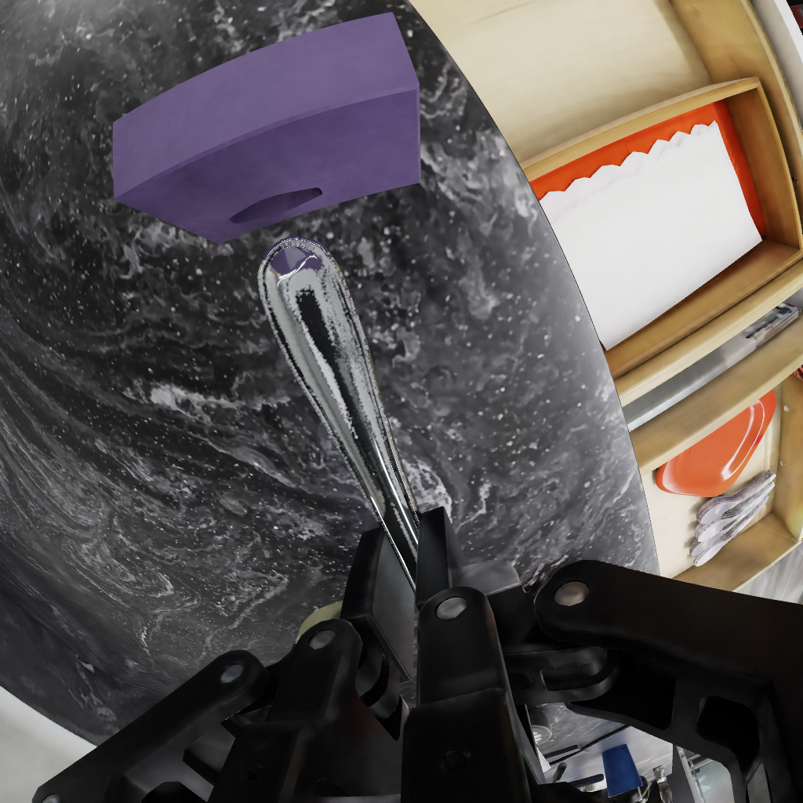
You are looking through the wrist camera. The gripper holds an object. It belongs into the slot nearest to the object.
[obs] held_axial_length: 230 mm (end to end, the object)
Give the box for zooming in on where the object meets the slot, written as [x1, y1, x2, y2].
[140, 140, 550, 550]
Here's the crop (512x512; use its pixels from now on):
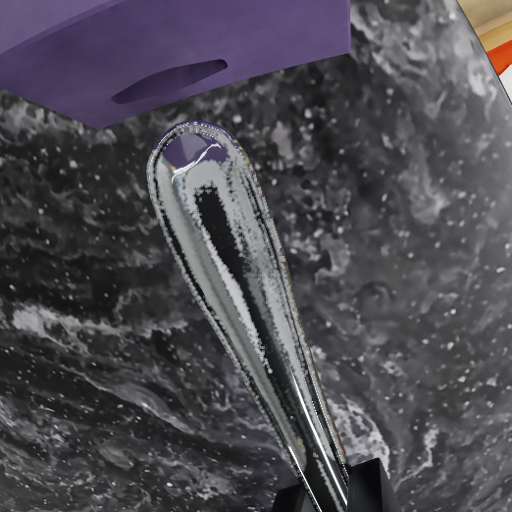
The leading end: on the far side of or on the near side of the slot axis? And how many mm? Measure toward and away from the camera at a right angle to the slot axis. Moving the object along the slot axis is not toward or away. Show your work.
Leading end at (177,124), slot at (168,81)
Gap along the axis ≈ 6.9 mm
Pushed straight in, it lands at (171,92)
Its miss has a component of 11.2 px to the far side
Scale that way ≈ 2.0 px/mm
Offset = 11.2 / 2.0 = 5.6 mm
Answer: far side, 5.6 mm
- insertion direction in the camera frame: [-0.24, -0.96, -0.13]
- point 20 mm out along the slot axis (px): (189,184)
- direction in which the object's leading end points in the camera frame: [-0.38, -0.91, -0.16]
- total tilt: 9 degrees
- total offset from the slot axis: 5.6 mm
